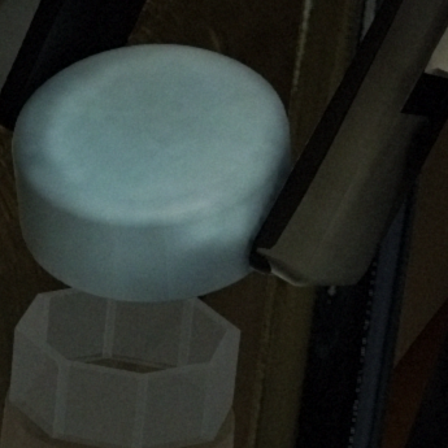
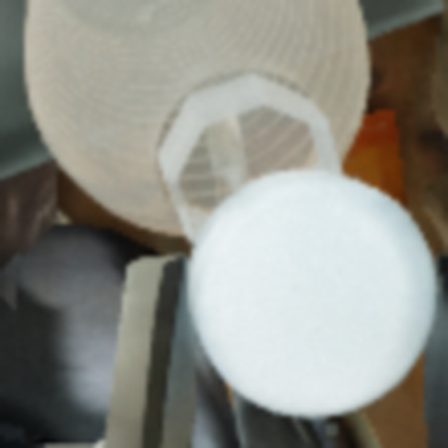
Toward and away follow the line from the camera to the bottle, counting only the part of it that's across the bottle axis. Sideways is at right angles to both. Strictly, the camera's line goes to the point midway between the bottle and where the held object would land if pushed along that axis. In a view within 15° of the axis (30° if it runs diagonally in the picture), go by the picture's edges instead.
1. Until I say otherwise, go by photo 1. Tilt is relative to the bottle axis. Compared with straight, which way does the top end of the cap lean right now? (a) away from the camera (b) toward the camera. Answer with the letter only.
b
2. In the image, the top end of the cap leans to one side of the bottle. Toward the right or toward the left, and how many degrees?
Toward the left, 8.5°
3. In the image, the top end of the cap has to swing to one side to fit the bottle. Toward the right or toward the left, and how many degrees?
Toward the right, 8.5°
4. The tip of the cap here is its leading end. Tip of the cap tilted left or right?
Right
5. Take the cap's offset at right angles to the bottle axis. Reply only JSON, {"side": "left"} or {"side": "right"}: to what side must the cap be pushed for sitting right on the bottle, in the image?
{"side": "left"}
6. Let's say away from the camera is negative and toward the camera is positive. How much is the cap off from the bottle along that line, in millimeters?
-11.7 mm
